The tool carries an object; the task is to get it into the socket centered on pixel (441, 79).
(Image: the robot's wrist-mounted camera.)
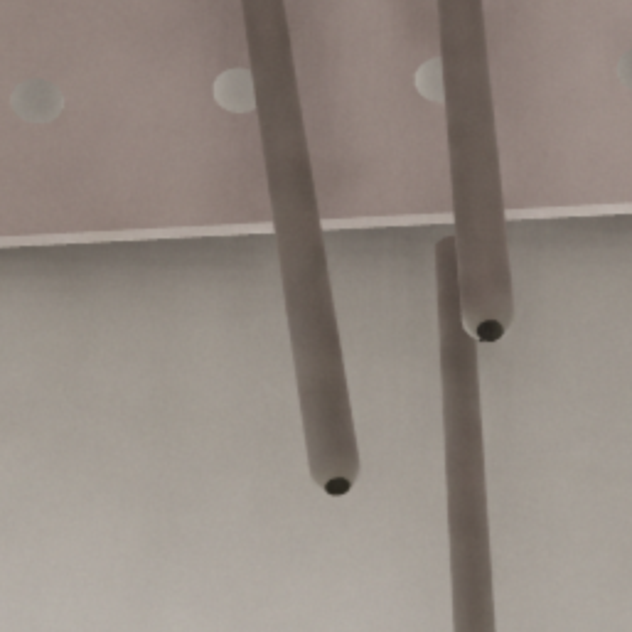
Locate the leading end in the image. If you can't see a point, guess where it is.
(451, 242)
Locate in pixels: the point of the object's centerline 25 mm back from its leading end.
(474, 624)
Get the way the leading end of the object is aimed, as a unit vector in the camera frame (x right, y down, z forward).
[-0.03, -0.59, 0.81]
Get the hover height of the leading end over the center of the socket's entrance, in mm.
8.7 mm
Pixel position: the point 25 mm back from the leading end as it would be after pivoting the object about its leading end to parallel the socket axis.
(479, 599)
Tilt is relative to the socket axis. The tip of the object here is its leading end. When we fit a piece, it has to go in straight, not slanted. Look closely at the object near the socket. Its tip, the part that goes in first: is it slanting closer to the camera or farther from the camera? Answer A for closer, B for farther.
A
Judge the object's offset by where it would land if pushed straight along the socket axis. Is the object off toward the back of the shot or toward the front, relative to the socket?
Toward the back
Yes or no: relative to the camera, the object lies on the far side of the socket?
Yes
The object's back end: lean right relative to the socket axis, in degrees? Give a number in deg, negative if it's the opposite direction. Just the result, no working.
-1
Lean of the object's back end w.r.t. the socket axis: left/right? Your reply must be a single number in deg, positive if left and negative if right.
+1
